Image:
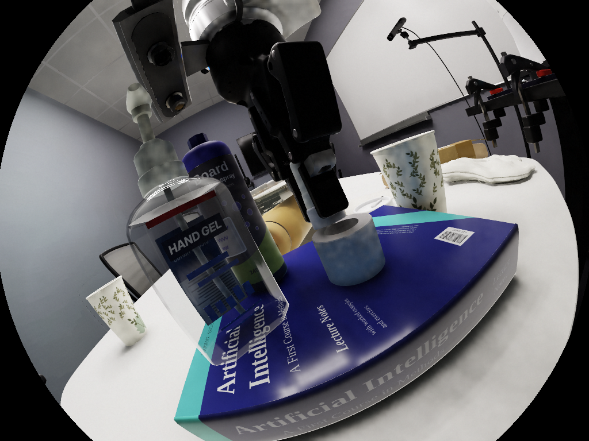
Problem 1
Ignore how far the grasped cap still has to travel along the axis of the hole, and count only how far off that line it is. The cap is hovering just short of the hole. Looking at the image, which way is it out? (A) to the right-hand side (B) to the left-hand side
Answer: B
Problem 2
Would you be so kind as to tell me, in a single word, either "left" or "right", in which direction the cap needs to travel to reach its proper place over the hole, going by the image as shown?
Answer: right
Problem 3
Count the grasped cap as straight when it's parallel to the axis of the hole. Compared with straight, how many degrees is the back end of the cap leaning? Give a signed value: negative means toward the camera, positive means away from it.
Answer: +10°
